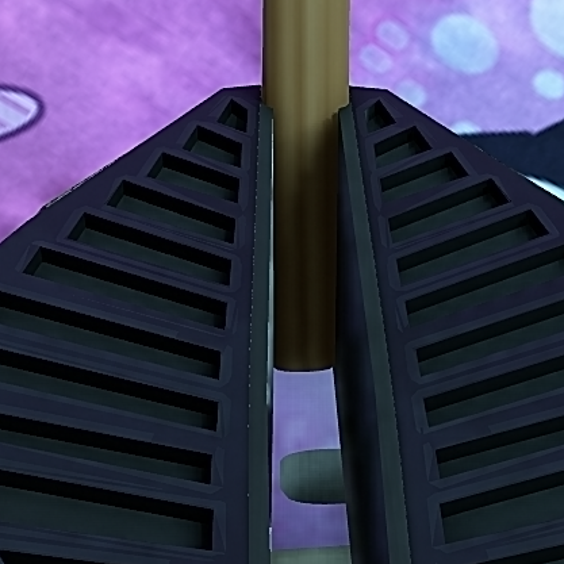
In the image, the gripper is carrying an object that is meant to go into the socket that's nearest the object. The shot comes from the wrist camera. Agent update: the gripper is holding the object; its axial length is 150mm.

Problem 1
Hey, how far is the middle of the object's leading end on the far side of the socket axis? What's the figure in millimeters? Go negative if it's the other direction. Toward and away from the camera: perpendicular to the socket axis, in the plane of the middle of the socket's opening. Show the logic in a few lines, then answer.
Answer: Leading end at (303, 363), socket at (333, 475)
Gap along the axis ≈ 12.6 mm
Pushed straight in, it lands at (303, 472)
Its miss has a component of 2.9 px to the far side
Scale that way ≈ 6.95 px/mm
Offset = 2.9 / 6.95 = 0.4 mm
Answer: 0.4
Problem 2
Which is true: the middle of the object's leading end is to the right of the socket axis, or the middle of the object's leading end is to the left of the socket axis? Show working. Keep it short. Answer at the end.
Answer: Leading end at (303, 363), socket at (333, 475)
Gap along the axis ≈ 12.6 mm
Pushed straight in, it lands at (303, 472)
Its miss has a component of 30.5 px left
Scale that way ≈ 10.52 px/mm
Offset = 30.5 / 10.52 = 2.9 mm
Answer: left
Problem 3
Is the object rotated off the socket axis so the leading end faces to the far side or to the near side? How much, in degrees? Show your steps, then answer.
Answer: Leading end at (303, 363)
30 mm back along its center line: (305, 48)
If it were straight, that would be at (305, 56)
The difference has a component of 9.8 px to the far side
At about 4.45 px/mm, that's 9.8 / 4.45 = 2.2 mm
Its tail end leans asin(2.2 / 30) = 4° that way, so its leading end points to the near side
Answer: 4° to the near side
